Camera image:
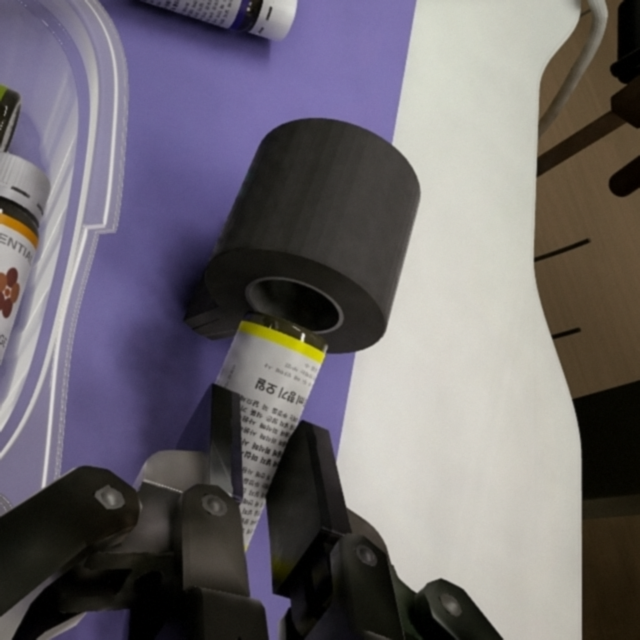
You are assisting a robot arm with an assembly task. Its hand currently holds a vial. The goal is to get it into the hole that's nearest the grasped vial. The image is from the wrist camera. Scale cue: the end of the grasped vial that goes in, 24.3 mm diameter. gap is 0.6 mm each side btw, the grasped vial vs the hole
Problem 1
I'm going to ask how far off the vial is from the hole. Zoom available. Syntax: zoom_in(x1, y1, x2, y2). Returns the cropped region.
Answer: zoom_in(140, 280, 370, 510)
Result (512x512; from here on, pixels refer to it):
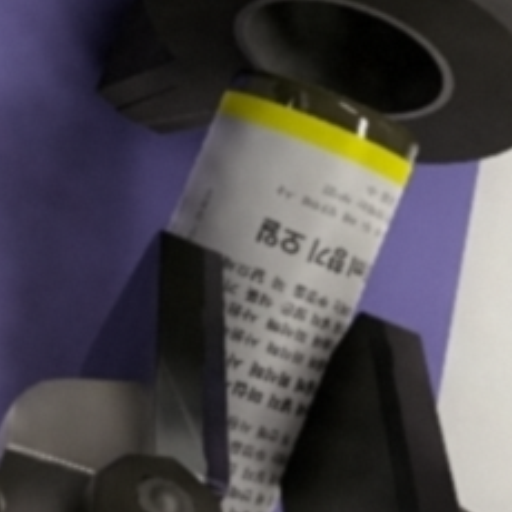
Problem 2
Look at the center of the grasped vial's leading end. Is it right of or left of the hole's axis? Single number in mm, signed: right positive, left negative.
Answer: 0.2
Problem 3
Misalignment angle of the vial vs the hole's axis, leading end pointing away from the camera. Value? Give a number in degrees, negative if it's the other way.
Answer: -20.0
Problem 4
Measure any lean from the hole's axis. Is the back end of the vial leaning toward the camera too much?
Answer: No
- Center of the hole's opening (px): (342, 59)
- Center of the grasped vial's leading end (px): (330, 102)
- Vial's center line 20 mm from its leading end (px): (266, 258)
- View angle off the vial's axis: 83.3°
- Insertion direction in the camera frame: [0.27, -0.84, 0.47]
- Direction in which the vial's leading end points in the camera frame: [0.37, -0.92, 0.14]
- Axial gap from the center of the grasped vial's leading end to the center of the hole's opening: 6.1 mm
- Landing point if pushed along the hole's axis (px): (344, 59)
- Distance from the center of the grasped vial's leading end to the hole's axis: 0.3 mm
